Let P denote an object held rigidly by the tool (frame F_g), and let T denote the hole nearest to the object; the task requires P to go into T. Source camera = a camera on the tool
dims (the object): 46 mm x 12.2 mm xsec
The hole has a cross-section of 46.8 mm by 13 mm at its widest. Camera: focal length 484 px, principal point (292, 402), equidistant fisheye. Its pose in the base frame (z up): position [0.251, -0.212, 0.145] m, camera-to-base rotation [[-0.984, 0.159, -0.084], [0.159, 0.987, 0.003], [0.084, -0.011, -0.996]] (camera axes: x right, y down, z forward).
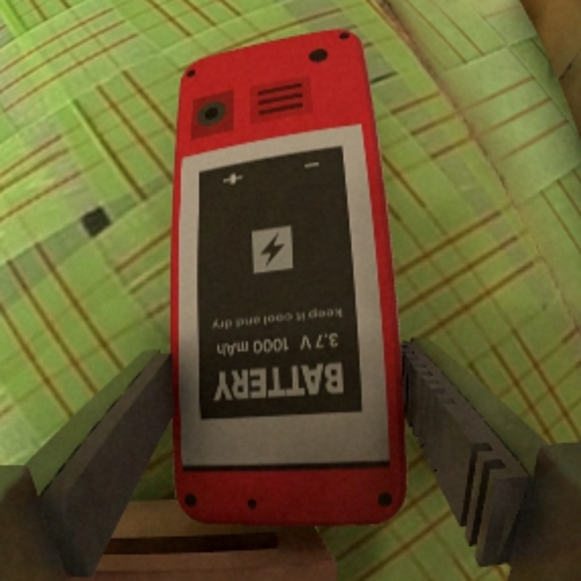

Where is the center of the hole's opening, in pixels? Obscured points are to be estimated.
(163, 544)

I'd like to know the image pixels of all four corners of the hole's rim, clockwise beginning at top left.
(45, 553), (68, 537), (276, 531), (280, 548)

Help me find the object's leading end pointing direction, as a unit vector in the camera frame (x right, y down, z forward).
[0.04, 1.00, -0.06]

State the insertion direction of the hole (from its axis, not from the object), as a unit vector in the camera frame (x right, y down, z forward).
[0.06, 1.00, -0.01]

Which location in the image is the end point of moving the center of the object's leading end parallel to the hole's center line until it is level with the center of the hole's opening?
(292, 538)

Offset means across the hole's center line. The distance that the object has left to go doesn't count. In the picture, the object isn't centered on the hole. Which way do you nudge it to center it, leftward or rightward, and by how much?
Leftward, 26 mm

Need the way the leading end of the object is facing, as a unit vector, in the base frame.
[0.12, 0.99, 0.05]

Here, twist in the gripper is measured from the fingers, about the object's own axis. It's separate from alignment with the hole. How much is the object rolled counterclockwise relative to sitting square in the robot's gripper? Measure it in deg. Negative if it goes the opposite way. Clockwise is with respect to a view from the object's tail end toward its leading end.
-14

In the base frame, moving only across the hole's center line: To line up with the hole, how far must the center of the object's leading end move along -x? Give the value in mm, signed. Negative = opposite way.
-26

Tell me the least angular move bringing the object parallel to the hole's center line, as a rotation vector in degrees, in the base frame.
[-3, 0, 1]

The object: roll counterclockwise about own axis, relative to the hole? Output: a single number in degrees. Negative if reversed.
-19

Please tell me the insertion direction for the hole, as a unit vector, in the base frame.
[0.10, 0.99, 0.00]

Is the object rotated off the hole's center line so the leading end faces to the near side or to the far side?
near side

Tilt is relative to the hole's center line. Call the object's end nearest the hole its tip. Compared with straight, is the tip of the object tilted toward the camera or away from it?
The tip is tilted 3° toward the camera.

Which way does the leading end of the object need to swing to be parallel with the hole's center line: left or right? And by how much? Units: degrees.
1° right

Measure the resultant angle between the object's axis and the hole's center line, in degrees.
3
